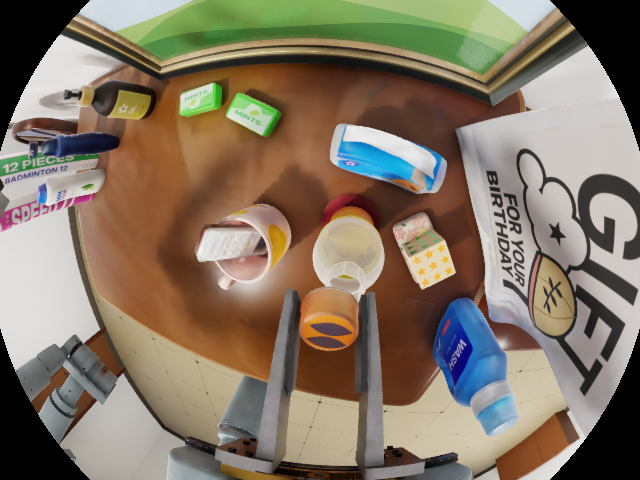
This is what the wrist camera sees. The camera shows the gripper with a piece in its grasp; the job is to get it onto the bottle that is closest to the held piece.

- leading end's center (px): [330, 309]
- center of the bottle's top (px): [344, 290]
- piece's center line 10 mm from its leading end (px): [329, 320]
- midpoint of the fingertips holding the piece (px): [330, 302]
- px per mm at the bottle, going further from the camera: 1.2
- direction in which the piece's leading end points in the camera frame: [0.07, -0.41, 0.91]
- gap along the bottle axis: 25.7 mm
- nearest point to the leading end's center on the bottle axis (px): [342, 312]
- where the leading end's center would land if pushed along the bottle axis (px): [334, 287]

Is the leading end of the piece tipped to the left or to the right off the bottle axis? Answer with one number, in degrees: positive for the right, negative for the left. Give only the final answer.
-5.1

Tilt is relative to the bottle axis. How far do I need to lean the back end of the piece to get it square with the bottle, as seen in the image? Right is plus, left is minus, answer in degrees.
-5.1°
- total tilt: 7.5°
